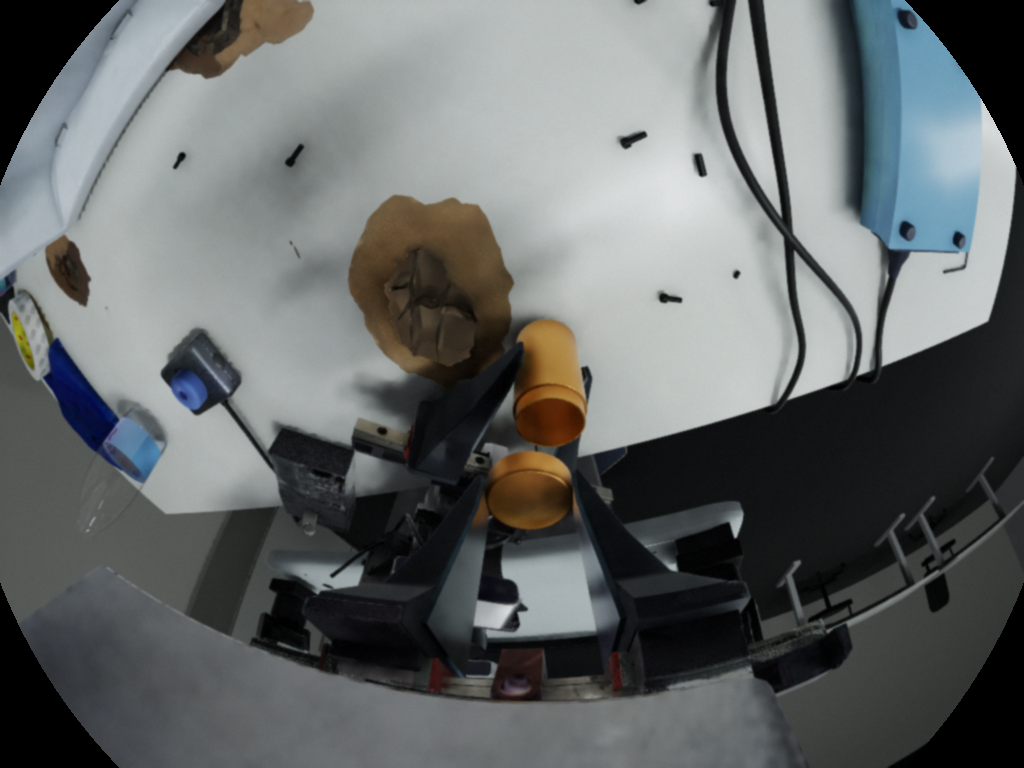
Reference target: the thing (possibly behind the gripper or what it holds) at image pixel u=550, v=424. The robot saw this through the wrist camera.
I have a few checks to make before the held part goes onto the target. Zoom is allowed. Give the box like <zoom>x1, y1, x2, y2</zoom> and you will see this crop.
<zoom>410, 360, 610, 560</zoom>
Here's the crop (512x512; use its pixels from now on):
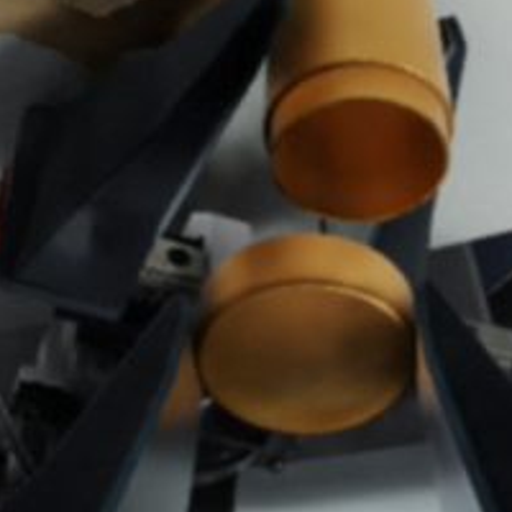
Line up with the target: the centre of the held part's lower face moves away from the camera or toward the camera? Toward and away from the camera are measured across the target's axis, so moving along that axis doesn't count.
toward
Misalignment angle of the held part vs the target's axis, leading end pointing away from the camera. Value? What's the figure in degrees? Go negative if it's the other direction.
12
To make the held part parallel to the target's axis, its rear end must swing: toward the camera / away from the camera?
away
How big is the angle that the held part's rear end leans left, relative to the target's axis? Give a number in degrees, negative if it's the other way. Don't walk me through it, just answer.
-1
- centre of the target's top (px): [360, 164]
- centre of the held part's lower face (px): [306, 317]
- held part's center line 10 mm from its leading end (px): [306, 364]
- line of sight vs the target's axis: 46°
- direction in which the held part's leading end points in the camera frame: [0.04, -0.47, 0.88]
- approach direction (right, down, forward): [0.04, -0.64, 0.76]
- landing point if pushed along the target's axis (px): [307, 185]
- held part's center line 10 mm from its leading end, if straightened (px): [305, 372]
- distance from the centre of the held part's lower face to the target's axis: 10 mm
